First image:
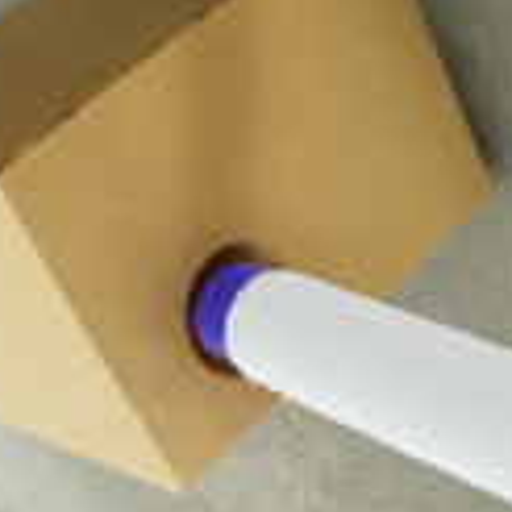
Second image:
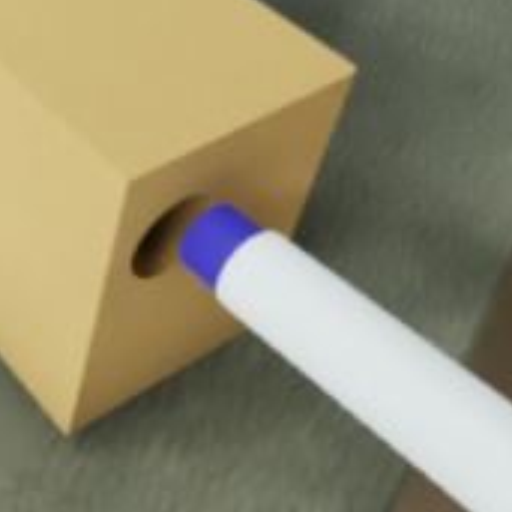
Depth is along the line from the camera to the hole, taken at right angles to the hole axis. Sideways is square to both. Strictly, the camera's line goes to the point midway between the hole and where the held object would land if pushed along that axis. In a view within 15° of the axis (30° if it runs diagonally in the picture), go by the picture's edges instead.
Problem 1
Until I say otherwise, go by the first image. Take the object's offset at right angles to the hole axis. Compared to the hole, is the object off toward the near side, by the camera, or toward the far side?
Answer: Toward the near side, 3.5 mm.

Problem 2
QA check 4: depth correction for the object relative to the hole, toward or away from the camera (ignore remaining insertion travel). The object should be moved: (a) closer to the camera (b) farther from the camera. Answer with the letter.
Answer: b

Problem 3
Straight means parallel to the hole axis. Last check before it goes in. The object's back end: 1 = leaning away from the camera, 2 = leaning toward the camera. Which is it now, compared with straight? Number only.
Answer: 2

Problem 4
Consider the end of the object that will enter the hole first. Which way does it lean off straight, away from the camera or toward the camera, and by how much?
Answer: Away from the camera, 4°

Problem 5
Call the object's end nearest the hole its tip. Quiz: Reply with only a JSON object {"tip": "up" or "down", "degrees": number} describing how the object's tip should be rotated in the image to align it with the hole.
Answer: {"tip": "down", "degrees": 6}

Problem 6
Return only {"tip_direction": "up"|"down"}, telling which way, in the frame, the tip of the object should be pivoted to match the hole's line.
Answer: {"tip_direction": "down"}
